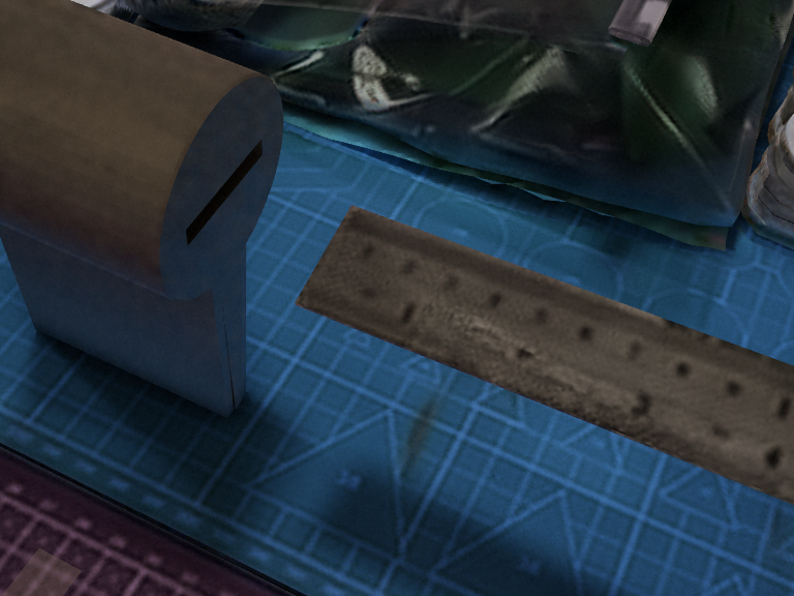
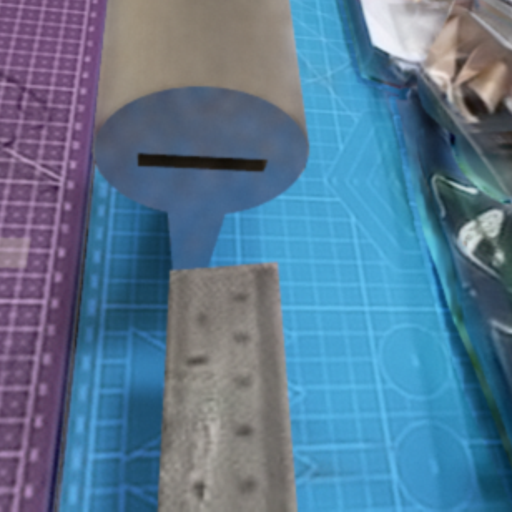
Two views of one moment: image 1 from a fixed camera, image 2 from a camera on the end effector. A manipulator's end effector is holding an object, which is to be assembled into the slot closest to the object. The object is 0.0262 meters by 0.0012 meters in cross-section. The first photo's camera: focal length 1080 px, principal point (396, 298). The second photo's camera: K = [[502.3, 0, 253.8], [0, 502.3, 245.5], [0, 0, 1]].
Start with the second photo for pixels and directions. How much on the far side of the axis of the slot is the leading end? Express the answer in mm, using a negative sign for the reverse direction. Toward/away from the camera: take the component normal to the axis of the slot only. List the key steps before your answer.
The second photo: leading end at (223, 267), slot at (203, 162)
The first photo: leading end at (324, 254), slot at (225, 190)
Let g be the gap along the axis, d the offset away from the second photo's camera, and s the offset to the right in the second photo
s ≈ 4.2 mm
In the second photo it looks 25.0 mm out along the axis: 0.81 g + 0.59 d - 0.01 s = 25.0
In the first photo it looks 4.5 mm across the axis (down is positive): 0.54 d - 0.84 s = 4.5
Solving: g = 20.1 mm, d = 14.9 mm
Answer: 14.9

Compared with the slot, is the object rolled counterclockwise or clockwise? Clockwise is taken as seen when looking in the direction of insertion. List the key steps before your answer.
Across its leading end, its midline runs from (170, 271) to (277, 263)
Matched to the slot, that would run from (168, 265) to (276, 269)
So it's rolled about 14° counterclockwise
Answer: counterclockwise

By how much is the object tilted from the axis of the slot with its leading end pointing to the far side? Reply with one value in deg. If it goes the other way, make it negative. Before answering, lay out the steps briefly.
If it were straight, the object would be seen about 66° from end-on
It's seen about 60° from end-on
Its tail end leans 66 - 60 = 6° to the near side, so its leading end points to the far side
Answer: 6

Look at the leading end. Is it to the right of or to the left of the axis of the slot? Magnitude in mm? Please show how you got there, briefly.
Leading end at (223, 267), slot at (203, 162)
Gap along the axis ≈ 20.2 mm
Pushed straight in, it lands at (221, 196)
Its miss has a component of 17.0 px right
Scale that way ≈ 4.07 px/mm
Offset = 17.0 / 4.07 = 4.2 mm
Answer: 4.2 mm right

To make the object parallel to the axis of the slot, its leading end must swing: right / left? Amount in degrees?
1 degree left

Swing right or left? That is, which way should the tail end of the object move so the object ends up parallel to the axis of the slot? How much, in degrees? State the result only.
1 degree right
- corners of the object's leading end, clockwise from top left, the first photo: (351, 204), (352, 207), (295, 305), (294, 302)
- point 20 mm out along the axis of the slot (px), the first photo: (312, 226)
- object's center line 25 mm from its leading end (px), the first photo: (429, 294)
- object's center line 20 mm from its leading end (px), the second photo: (224, 346)
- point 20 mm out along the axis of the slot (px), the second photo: (204, 238)
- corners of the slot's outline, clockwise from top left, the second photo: (137, 153), (267, 159), (264, 171), (138, 166)
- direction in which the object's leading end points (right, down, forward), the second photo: [-0.04, -0.85, 0.53]
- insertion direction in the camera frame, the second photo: [-0.06, -0.89, 0.45]
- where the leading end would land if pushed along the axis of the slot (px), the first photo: (242, 219)

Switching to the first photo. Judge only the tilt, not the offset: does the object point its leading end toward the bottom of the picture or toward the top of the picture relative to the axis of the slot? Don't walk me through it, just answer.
down

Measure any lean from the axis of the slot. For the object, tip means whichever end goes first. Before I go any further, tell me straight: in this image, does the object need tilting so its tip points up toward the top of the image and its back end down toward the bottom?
Yes

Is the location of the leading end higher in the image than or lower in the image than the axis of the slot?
lower

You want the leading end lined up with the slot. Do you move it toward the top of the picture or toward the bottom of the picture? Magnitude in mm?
4.4 mm up
